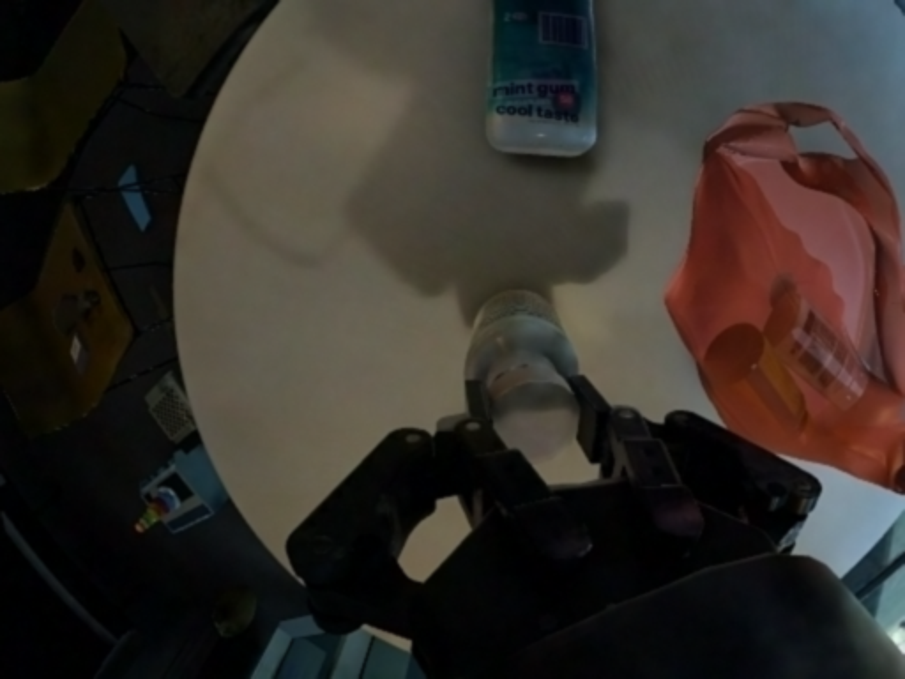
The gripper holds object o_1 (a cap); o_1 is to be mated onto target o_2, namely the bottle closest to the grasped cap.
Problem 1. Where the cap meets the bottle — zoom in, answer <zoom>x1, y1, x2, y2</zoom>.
<zoom>420, 290, 600, 470</zoom>
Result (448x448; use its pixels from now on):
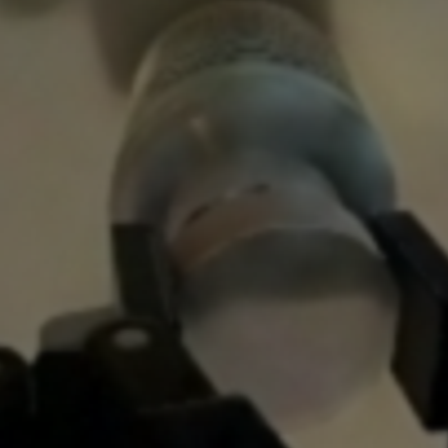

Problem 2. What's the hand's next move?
Swing the cap's back end 8 deg to the left and 3 deg nearer to the camera, pivoting on its leading end. Then slide it straight on.

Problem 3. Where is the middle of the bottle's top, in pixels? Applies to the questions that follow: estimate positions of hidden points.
(259, 269)

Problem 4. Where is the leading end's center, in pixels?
(267, 297)

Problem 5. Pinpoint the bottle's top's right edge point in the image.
(350, 258)

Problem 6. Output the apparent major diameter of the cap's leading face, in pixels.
237 px

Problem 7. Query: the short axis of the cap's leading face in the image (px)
196 px

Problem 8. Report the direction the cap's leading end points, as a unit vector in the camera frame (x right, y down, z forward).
[-0.03, -0.35, 0.94]

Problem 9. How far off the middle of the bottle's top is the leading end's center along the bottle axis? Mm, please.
7.2 mm

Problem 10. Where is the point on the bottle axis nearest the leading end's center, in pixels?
(261, 289)

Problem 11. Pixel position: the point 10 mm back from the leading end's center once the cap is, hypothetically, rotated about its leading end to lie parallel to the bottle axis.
(270, 327)

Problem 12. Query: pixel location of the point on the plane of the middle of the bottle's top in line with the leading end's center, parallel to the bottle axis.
(264, 276)
